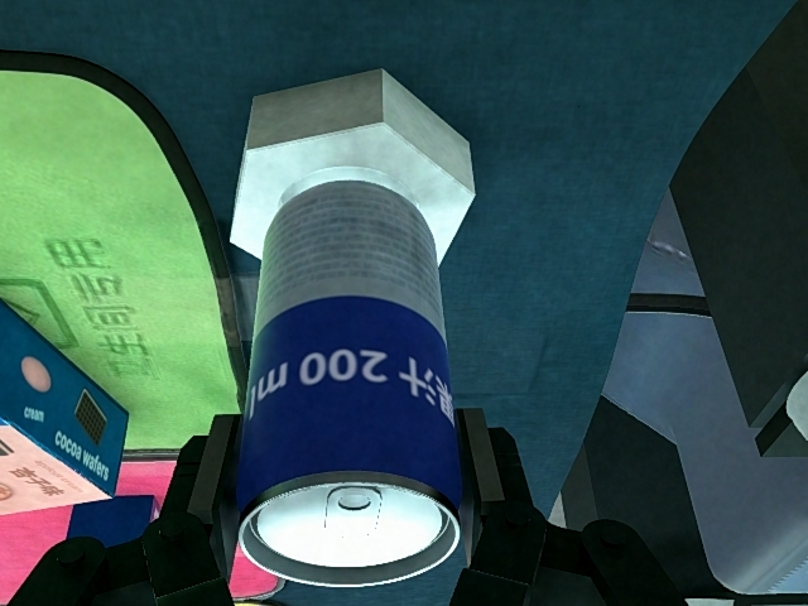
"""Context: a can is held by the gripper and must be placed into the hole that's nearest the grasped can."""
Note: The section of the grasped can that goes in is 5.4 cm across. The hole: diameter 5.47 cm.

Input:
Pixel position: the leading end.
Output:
(350, 236)

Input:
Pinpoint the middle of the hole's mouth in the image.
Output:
(349, 220)

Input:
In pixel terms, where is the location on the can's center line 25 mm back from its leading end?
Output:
(350, 292)

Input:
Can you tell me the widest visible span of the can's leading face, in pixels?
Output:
149 px

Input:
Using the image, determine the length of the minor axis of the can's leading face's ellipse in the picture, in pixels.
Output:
110 px

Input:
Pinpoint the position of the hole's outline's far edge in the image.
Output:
(348, 266)

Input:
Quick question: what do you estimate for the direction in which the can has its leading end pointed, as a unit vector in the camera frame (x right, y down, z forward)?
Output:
[-0.04, -0.73, 0.68]

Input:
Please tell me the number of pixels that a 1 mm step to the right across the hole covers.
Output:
2.7

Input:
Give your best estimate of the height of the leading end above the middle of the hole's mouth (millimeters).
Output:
35 mm

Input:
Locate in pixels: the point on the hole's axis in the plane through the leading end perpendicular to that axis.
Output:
(348, 292)

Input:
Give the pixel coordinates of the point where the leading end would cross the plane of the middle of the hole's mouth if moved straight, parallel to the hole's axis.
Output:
(351, 162)

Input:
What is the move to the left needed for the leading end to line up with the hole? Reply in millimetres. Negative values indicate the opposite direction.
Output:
0

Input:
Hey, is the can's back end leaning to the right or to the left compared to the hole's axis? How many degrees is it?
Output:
0 degrees

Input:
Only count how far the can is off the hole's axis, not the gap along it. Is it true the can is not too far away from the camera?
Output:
Yes

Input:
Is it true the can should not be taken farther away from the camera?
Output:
No

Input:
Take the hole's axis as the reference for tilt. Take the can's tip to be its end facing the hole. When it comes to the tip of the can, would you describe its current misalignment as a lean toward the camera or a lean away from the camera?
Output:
Away

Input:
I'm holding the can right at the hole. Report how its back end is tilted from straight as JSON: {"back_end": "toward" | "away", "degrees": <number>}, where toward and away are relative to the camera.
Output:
{"back_end": "toward", "degrees": 6}
